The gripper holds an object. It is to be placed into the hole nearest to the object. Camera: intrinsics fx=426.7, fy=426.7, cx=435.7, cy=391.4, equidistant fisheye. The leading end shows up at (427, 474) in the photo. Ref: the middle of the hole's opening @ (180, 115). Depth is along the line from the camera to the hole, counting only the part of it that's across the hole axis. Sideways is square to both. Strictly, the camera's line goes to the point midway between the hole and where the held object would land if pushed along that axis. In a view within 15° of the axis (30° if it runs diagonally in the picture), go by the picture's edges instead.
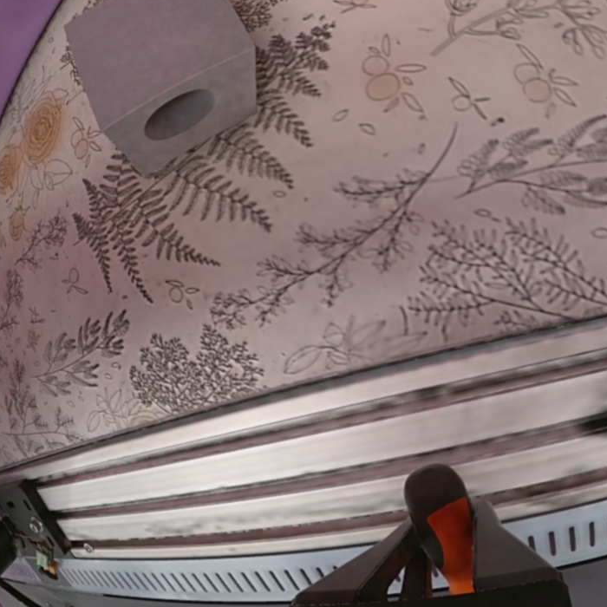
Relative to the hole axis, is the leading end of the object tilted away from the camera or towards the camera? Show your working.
If it were straight, the object would be seen about 119° from end-on
It's seen about 126° from end-on
Its tail end leans 126 - 119 = 7° away from the camera, so its leading end points towards the camera
=> towards

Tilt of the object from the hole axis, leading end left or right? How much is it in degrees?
9° right

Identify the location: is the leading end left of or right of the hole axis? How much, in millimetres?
11.5 mm right

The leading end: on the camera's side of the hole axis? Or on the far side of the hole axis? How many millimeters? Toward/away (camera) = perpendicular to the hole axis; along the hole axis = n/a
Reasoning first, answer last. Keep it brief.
Leading end at (427, 474), hole at (180, 115)
Gap along the axis ≈ 148.6 mm
Pushed straight in, it lands at (205, 86)
Its miss has a component of 13.1 px towards the camera
Scale that way ≈ 1.39 px/mm
Offset = 13.1 / 1.39 = 9.4 mm
=> 9.4 mm to the camera's side
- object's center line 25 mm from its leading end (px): (446, 523)
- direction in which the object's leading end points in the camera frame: [-0.26, -0.86, -0.44]
